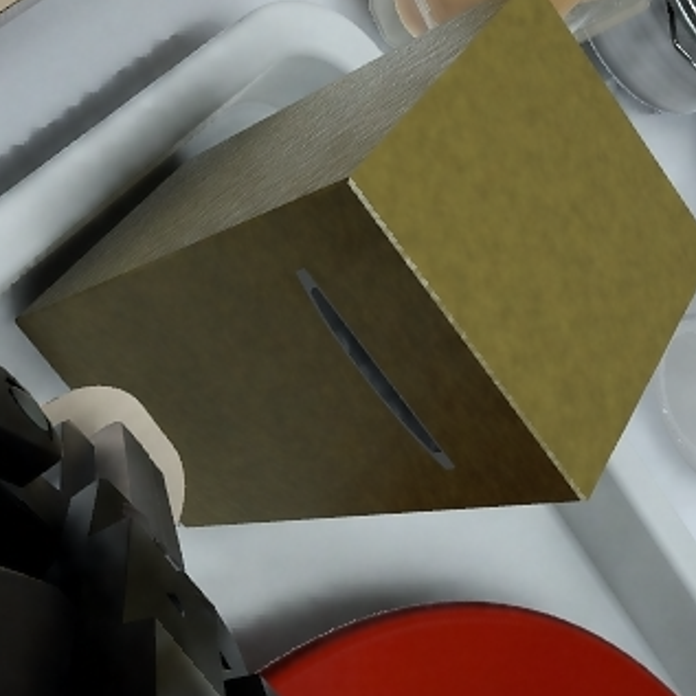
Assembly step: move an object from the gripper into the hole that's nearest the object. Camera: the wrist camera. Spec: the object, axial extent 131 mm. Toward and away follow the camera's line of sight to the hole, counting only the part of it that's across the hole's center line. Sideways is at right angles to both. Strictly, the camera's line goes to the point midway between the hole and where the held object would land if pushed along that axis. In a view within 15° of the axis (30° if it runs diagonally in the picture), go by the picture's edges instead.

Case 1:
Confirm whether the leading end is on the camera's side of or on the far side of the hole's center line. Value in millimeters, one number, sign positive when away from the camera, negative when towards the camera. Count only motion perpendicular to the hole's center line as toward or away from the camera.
21
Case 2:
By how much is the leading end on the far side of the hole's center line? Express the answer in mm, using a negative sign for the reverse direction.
21
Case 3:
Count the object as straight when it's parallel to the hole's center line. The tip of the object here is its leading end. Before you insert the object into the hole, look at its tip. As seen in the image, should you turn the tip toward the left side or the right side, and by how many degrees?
The left side, 4 degrees
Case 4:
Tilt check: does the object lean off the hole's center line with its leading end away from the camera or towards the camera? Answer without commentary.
towards
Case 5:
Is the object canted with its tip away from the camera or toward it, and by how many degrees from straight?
Tip toward the camera, 4°
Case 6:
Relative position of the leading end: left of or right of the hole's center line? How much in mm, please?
20 mm left
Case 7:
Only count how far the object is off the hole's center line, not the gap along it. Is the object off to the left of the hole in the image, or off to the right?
It's off to the left.
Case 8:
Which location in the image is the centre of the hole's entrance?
[372, 372]
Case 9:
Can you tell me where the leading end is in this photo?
[155, 425]
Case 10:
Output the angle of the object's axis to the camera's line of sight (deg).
68
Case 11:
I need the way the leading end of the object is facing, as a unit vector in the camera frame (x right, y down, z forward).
[0.63, -0.57, 0.53]
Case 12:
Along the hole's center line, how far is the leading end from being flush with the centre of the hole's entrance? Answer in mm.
19 mm
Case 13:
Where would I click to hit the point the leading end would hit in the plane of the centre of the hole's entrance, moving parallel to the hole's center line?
[225, 346]
